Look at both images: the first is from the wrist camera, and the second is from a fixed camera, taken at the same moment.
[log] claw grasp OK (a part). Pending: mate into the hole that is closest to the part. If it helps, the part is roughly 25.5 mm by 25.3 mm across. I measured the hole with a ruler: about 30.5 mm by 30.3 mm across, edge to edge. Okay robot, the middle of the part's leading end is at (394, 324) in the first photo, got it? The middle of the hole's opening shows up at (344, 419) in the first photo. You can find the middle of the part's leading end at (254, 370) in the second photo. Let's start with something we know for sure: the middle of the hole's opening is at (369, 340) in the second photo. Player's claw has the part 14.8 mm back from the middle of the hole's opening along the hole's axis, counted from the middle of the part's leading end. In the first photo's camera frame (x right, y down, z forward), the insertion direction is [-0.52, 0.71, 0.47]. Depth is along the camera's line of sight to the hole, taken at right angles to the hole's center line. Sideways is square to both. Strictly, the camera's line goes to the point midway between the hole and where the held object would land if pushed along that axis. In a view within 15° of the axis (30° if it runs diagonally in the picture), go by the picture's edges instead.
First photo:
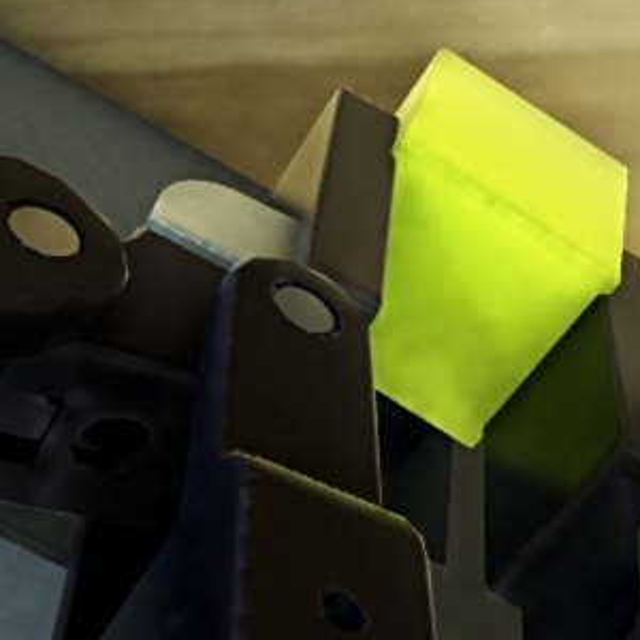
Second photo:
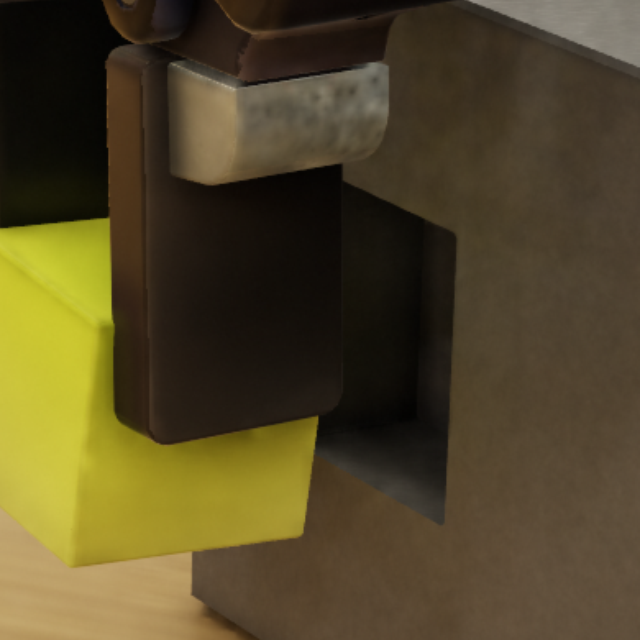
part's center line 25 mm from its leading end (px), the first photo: (517, 165)
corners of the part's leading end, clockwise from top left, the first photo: (326, 212), (499, 322), (471, 451), (269, 325)
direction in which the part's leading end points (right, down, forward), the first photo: [-0.51, 0.70, 0.51]
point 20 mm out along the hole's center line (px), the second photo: (198, 366)
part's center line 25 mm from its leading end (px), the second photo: (33, 395)
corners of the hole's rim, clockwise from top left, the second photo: (297, 159), (457, 234), (444, 527), (288, 439)
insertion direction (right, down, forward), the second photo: [0.87, -0.14, 0.48]
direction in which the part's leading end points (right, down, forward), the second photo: [0.86, -0.10, 0.50]
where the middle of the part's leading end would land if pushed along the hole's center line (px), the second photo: (381, 350)
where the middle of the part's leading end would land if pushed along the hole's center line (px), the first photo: (329, 408)
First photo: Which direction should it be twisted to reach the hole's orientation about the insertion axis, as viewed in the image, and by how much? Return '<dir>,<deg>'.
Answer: counterclockwise,6
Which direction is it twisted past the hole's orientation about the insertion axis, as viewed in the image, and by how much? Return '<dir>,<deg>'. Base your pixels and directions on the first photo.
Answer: clockwise,6
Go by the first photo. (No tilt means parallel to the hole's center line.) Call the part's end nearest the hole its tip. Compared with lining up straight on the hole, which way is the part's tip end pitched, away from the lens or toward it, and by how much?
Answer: Away from the lens, 2°
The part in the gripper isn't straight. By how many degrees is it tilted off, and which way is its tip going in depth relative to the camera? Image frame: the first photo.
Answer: 2°, tip away from the camera
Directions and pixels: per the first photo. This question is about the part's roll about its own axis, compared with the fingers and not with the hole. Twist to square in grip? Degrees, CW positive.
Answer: -7°
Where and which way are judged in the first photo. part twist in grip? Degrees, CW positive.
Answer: +7°
